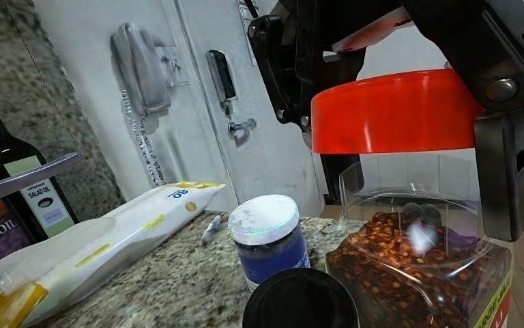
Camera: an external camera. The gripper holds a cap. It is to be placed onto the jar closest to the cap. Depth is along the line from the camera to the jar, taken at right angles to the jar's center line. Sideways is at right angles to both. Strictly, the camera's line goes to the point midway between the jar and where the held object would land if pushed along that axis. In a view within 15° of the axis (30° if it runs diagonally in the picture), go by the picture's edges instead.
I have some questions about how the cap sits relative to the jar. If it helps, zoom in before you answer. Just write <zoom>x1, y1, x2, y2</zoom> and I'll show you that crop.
<zoom>190, 8, 510, 328</zoom>
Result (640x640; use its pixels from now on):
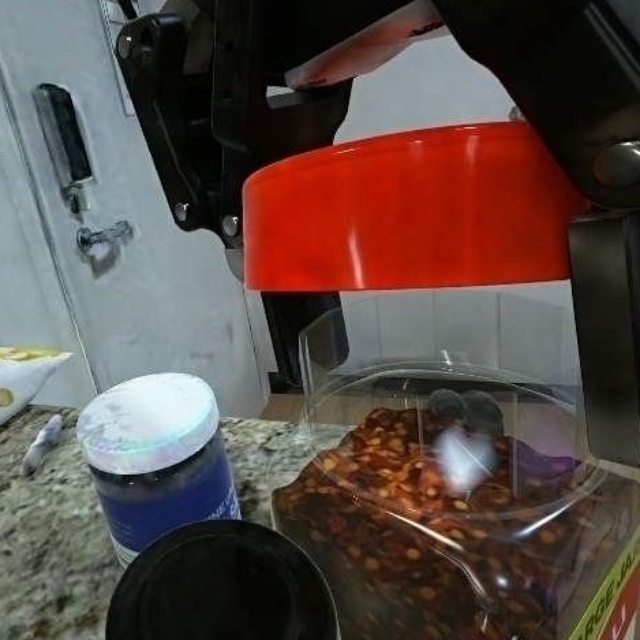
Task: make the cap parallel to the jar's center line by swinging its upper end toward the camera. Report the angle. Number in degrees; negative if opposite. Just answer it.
17
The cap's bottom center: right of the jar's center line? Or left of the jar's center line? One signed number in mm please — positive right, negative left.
-5.3
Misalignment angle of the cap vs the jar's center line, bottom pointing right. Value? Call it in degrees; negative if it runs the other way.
-3
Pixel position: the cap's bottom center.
[392, 282]
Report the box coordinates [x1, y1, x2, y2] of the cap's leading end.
[245, 273, 589, 291]
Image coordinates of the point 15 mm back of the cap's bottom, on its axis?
[391, 204]
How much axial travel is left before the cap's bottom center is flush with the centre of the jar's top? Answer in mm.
11.5 mm
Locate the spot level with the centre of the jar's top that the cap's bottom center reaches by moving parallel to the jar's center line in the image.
[397, 335]
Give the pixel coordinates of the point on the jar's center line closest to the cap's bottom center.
[424, 278]
